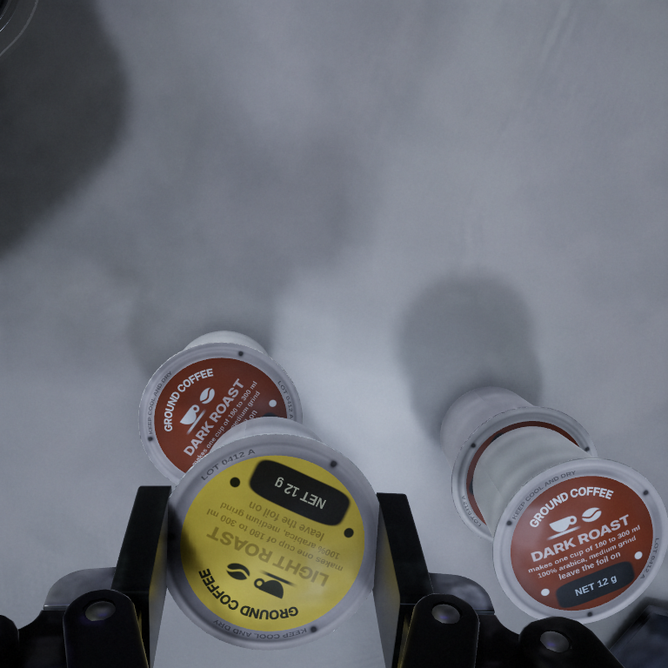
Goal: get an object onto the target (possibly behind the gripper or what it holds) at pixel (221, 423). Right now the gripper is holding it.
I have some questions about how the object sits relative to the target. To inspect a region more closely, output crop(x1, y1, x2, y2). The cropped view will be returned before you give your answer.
crop(140, 240, 500, 600)
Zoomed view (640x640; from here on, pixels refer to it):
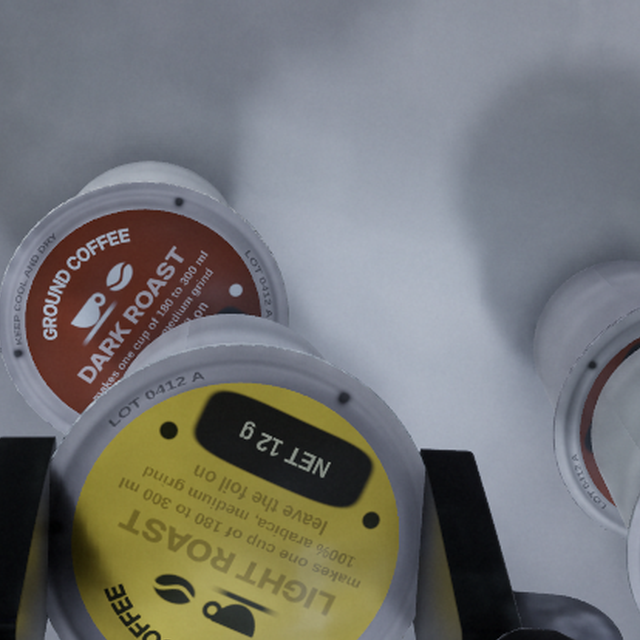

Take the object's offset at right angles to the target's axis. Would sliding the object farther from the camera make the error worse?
Yes

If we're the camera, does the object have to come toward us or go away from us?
toward us

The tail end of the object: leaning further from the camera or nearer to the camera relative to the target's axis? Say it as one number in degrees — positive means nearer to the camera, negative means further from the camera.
6

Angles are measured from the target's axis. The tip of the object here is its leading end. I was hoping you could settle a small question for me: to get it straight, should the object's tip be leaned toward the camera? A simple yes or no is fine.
Yes

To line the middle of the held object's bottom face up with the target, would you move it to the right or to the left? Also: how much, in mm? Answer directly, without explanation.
Left, 13.7 mm

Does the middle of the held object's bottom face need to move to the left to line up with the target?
Yes

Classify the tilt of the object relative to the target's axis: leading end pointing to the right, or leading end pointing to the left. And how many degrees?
Right, 1 degree
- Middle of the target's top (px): (145, 325)
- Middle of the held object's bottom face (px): (229, 427)
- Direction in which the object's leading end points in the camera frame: [-0.10, -0.13, 0.99]
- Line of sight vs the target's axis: 20 degrees
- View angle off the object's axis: 18 degrees
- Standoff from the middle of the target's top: 28.4 mm
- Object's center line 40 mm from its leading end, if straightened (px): (238, 555)
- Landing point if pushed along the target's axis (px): (224, 361)
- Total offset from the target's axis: 15.3 mm
